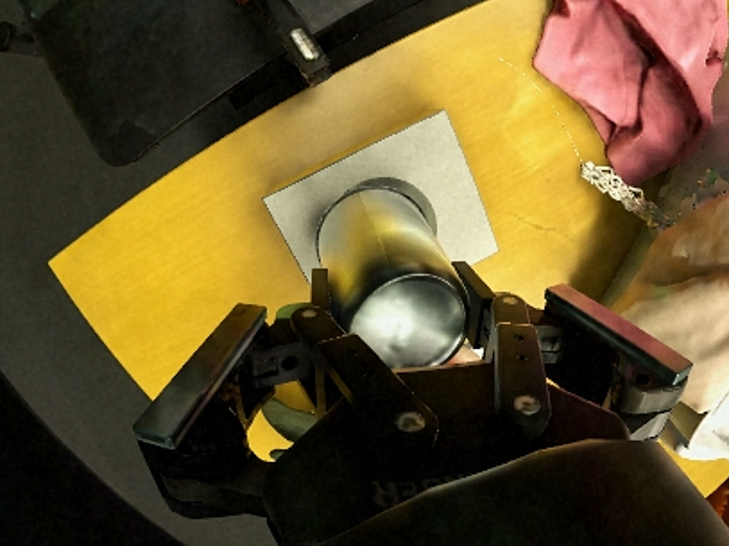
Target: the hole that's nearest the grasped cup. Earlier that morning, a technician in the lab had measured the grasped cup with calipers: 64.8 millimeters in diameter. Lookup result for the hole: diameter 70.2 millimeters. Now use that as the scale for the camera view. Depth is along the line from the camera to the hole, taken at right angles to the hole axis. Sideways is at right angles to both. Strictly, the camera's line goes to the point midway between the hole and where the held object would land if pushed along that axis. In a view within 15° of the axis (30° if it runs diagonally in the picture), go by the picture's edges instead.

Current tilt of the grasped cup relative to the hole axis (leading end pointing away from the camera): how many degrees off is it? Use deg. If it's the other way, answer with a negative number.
-1.3
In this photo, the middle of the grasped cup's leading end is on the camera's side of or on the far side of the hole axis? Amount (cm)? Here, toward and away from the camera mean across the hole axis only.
0.60 cm to the camera's side
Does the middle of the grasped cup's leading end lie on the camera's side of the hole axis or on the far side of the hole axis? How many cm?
0.60 cm to the camera's side
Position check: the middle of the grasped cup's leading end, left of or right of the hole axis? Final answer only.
Left
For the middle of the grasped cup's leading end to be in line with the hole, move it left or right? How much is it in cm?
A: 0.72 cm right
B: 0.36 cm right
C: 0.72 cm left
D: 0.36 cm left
A
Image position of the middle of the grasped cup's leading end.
(373, 242)
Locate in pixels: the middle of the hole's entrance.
(382, 233)
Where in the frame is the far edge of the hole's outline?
(405, 278)
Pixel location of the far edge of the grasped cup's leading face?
(396, 287)
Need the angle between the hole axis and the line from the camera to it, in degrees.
19.6
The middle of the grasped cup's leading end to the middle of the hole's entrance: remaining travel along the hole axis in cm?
Can't tell exactly at this size: roughly 1.80 to 4.30 cm. A closer look would help.
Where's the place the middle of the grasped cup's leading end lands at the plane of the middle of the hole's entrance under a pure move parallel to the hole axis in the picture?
(368, 230)
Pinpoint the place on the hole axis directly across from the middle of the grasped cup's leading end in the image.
(389, 245)
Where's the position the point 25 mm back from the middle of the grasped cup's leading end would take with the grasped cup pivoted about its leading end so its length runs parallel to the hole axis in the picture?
(380, 258)
